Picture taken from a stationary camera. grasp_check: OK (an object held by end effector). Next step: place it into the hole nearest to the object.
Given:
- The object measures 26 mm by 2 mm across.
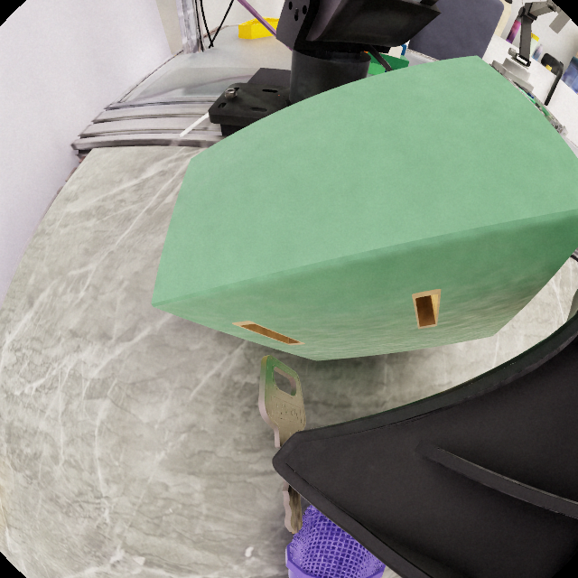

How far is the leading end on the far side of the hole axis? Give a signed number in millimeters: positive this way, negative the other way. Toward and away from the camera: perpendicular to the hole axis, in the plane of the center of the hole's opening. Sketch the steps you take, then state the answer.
Leading end at (281, 364), hole at (273, 335)
Gap along the axis ≈ 9.5 mm
Pushed straight in, it lands at (282, 335)
Its miss has a component of 0.5 px toward the camera
Scale that way ≈ 0.68 px/mm
Offset = 0.5 / 0.68 = 0.7 mm
So: -0.7
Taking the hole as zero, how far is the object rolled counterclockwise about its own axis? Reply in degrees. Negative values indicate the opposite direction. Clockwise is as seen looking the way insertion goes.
-2
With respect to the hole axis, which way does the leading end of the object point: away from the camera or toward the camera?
Away
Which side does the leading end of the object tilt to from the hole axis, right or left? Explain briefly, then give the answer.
Leading end at (281, 364)
50 mm back along its center line: (294, 528)
If it were straight, that would be at (280, 514)
The difference has a component of 11.8 px right
At about 3.51 px/mm, that's 11.8 / 3.51 = 3.4 mm
Its rear end leans asin(3.4 / 50) = 4° that way, so its leading end points left
So: Left
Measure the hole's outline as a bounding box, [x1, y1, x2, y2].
[239, 323, 301, 343]
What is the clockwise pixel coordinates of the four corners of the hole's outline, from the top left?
(239, 325), (254, 323), (301, 342), (288, 343)
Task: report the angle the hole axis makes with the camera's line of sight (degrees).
77
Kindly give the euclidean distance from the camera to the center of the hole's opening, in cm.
8.8 cm
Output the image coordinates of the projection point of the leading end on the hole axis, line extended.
(273, 364)
